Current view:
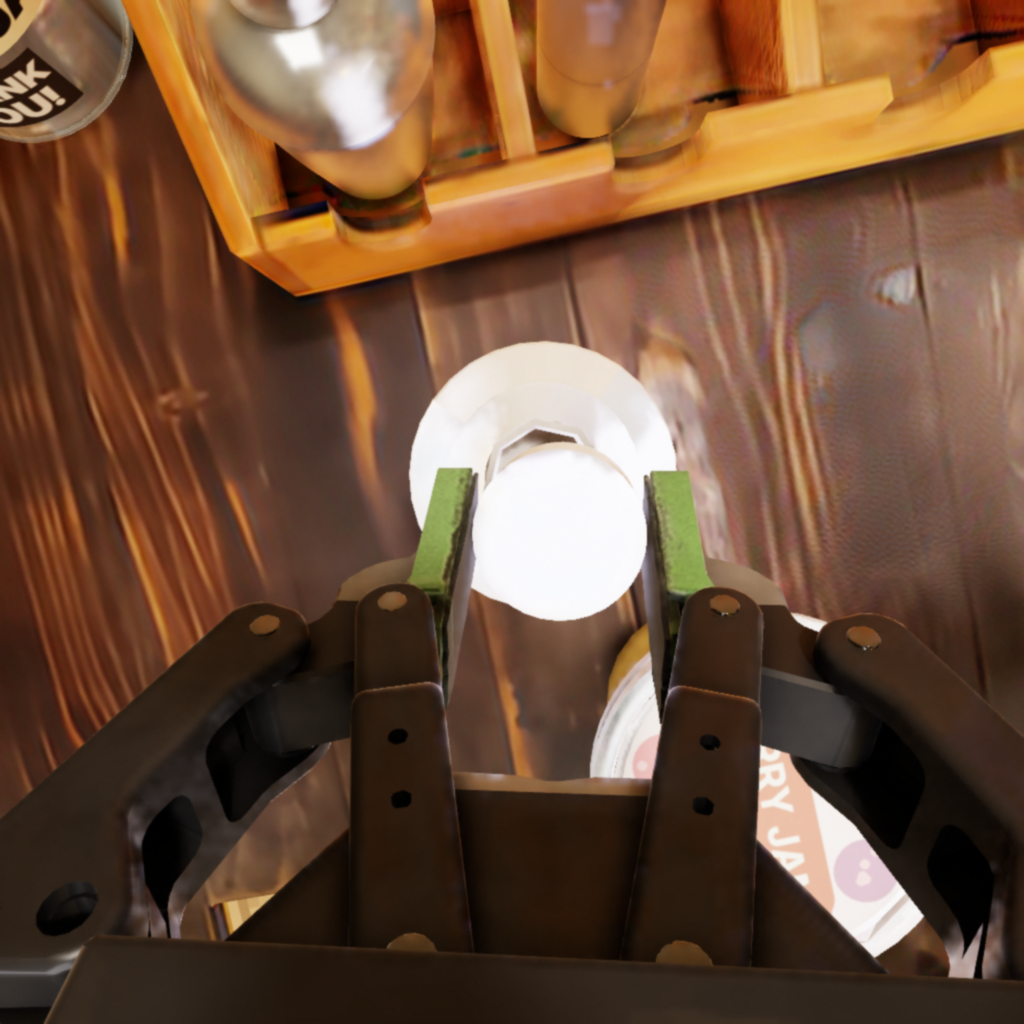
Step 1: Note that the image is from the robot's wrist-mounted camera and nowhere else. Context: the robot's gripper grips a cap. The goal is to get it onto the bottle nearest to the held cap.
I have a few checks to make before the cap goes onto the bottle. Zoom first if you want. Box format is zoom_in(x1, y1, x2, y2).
zoom_in(410, 340, 740, 670)
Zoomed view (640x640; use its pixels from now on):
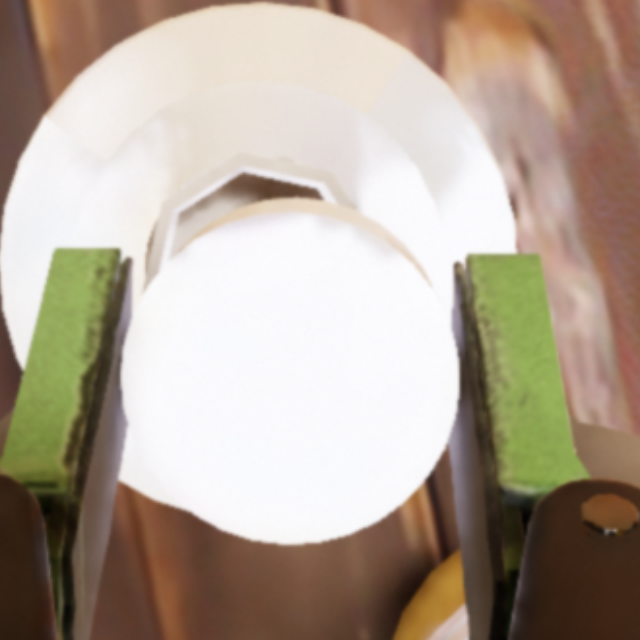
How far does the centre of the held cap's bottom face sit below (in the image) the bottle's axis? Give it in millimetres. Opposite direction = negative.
+8.1
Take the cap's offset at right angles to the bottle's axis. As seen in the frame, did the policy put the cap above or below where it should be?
Below
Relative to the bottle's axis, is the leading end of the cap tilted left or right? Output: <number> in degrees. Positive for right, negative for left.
+3
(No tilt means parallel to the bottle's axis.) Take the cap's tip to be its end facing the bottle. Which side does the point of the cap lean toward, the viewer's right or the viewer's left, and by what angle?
The viewer's right, 3°
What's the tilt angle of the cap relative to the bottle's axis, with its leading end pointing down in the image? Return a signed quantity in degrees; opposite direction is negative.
-6
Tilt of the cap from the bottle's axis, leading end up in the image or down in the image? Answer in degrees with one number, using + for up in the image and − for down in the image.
+6
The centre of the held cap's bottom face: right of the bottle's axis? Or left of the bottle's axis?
right
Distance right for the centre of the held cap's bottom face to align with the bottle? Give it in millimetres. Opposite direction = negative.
-3.5
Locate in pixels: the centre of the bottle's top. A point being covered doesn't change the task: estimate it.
[261, 273]
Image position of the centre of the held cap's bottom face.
[293, 348]
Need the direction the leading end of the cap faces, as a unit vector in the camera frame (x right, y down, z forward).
[0.09, -0.16, 0.98]
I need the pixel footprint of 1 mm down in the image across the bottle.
8.8
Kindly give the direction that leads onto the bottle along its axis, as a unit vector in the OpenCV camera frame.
[0.03, -0.06, 1.00]
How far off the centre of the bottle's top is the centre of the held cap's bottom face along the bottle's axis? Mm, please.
Hard to tell when looking along the axis: probably 0 to 12 mm. A look from the side would settle it.
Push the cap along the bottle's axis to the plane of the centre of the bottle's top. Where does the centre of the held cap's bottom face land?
[291, 344]
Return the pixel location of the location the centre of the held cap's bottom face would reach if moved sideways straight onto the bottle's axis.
[261, 274]
